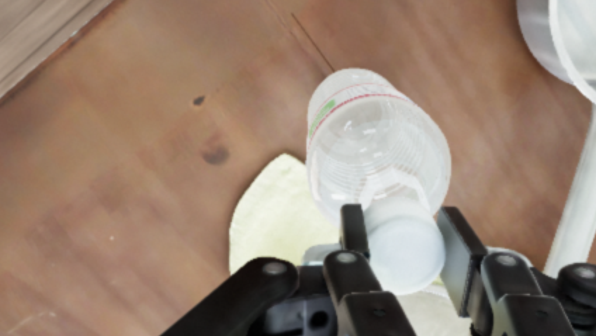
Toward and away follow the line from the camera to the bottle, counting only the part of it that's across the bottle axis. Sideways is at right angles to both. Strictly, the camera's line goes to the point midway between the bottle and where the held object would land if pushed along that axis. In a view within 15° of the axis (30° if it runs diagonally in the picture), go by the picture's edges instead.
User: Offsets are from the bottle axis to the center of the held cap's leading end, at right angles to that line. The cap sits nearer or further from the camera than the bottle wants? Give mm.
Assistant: Further, 7 mm.
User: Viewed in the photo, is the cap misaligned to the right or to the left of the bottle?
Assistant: Left
